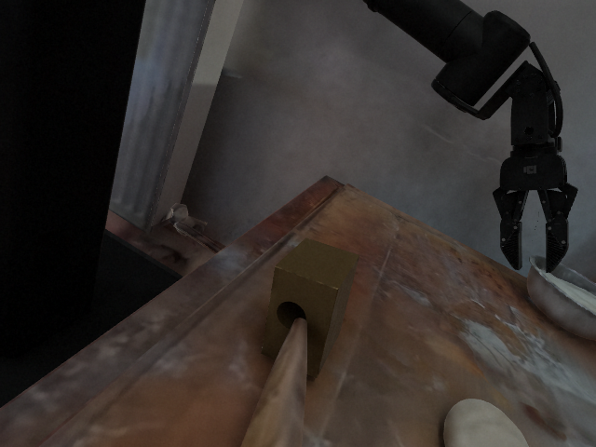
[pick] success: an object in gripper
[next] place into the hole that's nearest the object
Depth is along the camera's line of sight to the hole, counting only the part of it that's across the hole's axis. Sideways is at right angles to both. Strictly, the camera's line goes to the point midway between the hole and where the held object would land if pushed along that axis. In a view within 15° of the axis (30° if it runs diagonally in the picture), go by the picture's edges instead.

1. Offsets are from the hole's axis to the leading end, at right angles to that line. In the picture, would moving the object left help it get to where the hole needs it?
Yes
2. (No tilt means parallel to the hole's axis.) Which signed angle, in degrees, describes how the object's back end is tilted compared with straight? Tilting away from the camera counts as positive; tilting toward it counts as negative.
+4°
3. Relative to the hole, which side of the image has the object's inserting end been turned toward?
Left
